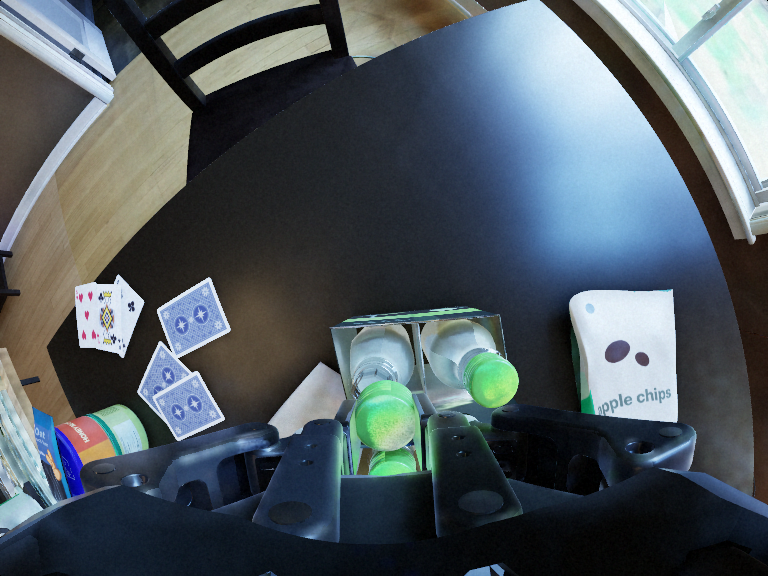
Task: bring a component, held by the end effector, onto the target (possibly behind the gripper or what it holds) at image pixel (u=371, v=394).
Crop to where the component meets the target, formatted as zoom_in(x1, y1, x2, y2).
zoom_in(330, 350, 440, 460)
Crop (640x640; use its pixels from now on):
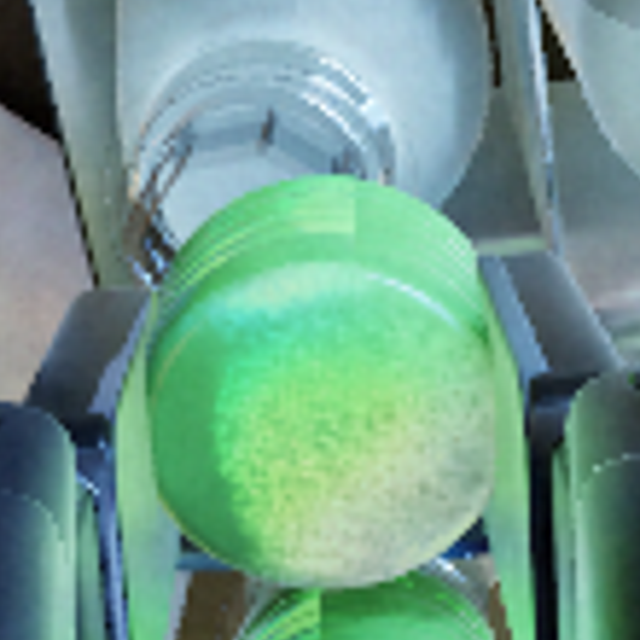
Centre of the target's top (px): (243, 257)
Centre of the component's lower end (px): (326, 334)
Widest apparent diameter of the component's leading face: 346 px
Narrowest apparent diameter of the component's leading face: 310 px
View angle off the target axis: 18°
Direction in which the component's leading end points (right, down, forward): [0.02, -0.04, 1.00]
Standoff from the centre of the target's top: 15.9 mm
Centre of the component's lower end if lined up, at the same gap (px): (227, 320)
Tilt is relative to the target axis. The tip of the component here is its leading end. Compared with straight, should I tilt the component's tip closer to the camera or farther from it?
Farther from the camera.
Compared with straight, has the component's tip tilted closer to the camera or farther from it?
Closer to the camera.
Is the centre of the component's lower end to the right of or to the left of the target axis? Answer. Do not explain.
Right
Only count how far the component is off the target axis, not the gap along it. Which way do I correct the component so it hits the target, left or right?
left
